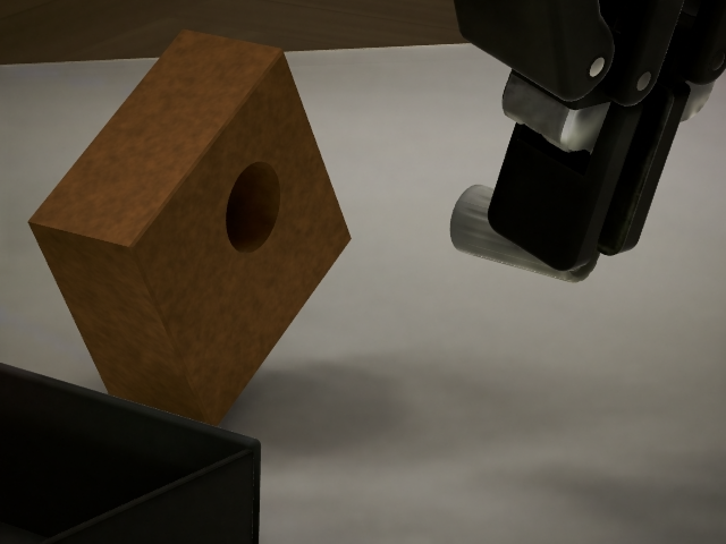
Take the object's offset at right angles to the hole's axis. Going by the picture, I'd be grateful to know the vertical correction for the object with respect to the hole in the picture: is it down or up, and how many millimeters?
Down, 7.8 mm
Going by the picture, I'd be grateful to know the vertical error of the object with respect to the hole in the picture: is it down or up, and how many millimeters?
Up, 7.8 mm
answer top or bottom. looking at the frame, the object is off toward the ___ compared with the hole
top
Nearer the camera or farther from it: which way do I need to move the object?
Nearer the camera.
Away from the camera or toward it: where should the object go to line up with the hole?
Toward it
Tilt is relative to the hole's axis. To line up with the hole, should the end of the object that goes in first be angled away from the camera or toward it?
toward
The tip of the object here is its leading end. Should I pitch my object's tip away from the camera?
No.
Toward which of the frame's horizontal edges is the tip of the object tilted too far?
Toward the top edge
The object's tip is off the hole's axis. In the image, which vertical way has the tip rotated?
Up
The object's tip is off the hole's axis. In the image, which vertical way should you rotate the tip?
Down
